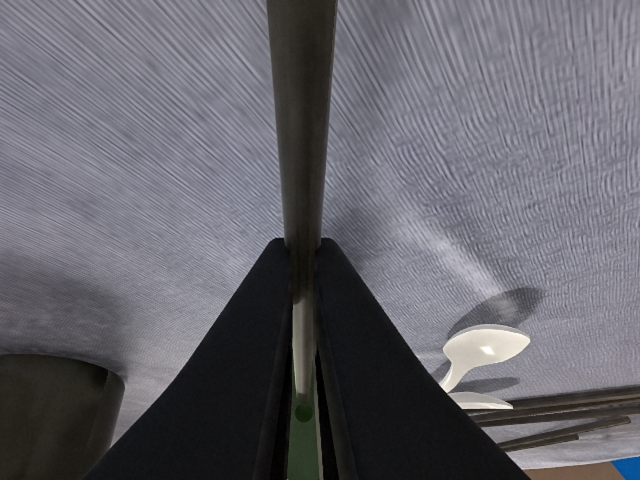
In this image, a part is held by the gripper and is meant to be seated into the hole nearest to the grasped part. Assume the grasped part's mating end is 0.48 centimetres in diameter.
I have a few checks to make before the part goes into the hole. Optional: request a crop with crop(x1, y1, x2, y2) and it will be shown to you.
crop(260, 350, 360, 450)
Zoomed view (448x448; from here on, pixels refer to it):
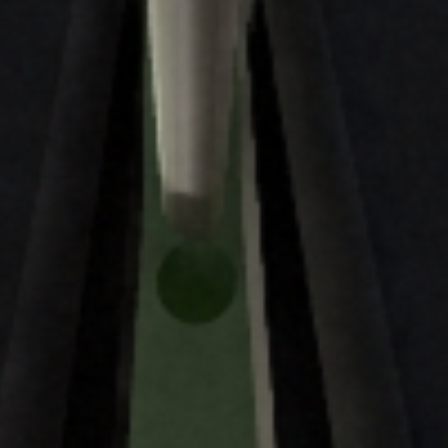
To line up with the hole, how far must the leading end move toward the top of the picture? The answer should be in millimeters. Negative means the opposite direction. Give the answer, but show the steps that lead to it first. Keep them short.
Leading end at [193, 210], hole at [196, 281]
Gap along the axis ≈ 2.7 mm
Pushed straight in, it lands at [193, 221]
Its miss has a component of 60.1 px toward the top of the picture
Scale that way ≈ 14.03 px/mm
Offset = 60.1 / 14.03 = 4.3 mm
Final answer: -4.3
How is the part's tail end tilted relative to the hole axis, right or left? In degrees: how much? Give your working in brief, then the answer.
Leading end at [193, 210]
30 mm back along its center line: [193, 83]
If it were straight, that would be at [200, 65]
The difference has a component of 6.4 px left
At about 16.46 px/mm, that's 6.4 / 16.46 = 0.4 mm
Its tail end leans asin(0.4 / 30) = 1° that way, so its leading end points right
Final answer: Left, 1°
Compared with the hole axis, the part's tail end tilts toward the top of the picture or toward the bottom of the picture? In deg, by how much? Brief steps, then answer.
Leading end at [193, 210]
30 mm back along its center line: [193, 83]
If it were straight, that would be at [200, 65]
The difference has a component of 17.4 px toward the bottom of the picture
At about 16.3 px/mm, that's 17.4 / 16.3 = 1.1 mm
Its tail end leans asin(1.1 / 30) = 2° that way, so its leading end points toward the top of the picture
Final answer: Down, 2°
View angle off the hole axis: 14°
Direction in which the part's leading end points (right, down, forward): [-0.03, 0.59, 0.81]
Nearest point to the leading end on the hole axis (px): [197, 271]
